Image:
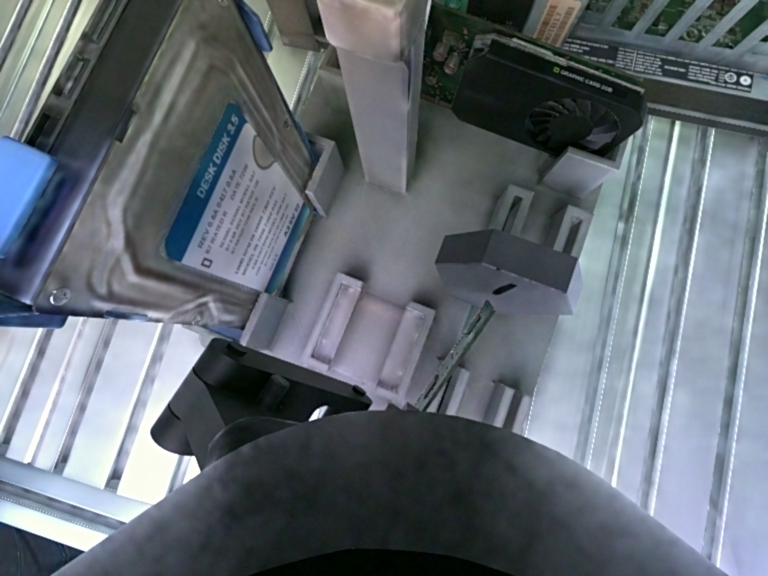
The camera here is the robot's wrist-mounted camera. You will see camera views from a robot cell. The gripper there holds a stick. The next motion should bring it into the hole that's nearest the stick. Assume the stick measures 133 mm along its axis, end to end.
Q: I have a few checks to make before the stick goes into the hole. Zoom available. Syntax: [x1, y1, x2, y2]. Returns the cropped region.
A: [360, 250, 620, 510]
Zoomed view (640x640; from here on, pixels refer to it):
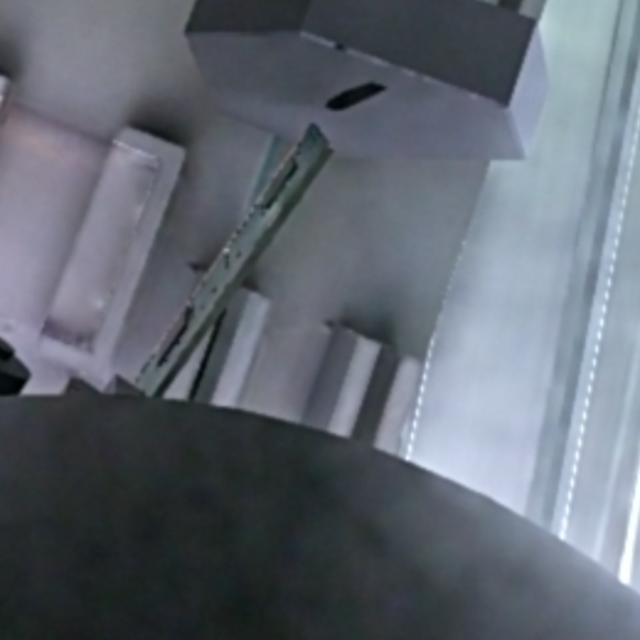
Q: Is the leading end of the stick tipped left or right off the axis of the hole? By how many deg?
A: Right, 15°
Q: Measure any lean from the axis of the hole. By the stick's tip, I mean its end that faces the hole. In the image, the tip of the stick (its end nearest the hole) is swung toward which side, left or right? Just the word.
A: right
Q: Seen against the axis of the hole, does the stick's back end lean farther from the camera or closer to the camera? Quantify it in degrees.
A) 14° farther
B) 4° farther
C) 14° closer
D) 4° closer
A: A
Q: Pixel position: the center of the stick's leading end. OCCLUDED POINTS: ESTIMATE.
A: [321, 133]
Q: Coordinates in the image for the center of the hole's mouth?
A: [350, 97]
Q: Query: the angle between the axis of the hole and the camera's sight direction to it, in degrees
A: 77°
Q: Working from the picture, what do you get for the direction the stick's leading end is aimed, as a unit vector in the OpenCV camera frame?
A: [0.52, -0.84, -0.19]
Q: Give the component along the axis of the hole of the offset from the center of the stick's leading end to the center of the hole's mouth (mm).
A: 8.0 mm
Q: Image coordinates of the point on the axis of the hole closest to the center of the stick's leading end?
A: [335, 138]
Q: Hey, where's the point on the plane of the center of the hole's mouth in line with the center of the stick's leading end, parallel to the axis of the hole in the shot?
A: [336, 93]
